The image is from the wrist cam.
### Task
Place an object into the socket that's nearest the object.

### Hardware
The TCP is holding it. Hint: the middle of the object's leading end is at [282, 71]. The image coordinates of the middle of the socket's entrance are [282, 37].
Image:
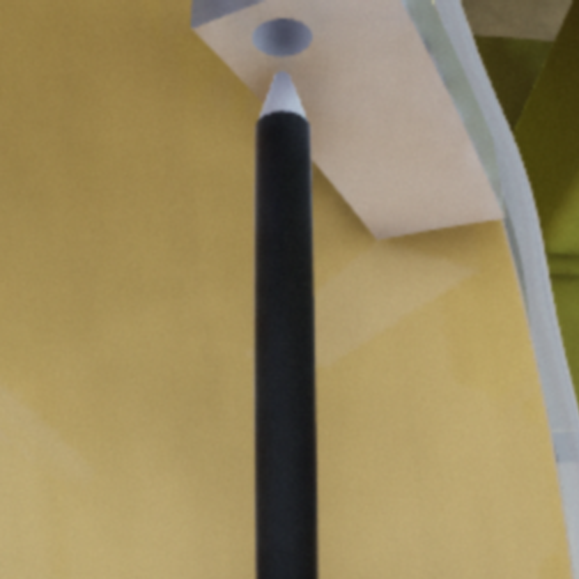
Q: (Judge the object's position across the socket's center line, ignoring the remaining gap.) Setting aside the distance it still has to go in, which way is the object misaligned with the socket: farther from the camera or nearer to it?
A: Farther
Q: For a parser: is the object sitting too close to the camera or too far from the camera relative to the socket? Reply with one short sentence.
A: It is too far from the camera.
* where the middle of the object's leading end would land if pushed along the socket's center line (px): [282, 68]
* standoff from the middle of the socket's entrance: 0.7 mm
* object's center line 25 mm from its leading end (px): [283, 178]
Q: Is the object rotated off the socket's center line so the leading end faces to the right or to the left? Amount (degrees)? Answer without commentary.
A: 1° right
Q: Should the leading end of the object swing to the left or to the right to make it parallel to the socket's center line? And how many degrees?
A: 1° left
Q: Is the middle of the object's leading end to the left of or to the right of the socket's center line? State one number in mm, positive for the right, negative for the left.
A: -0.2
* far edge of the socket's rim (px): [282, 56]
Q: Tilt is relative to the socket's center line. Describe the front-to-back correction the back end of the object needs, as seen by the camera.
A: Leaning toward the camera
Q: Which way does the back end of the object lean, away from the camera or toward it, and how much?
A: Away from the camera, 2 degrees.
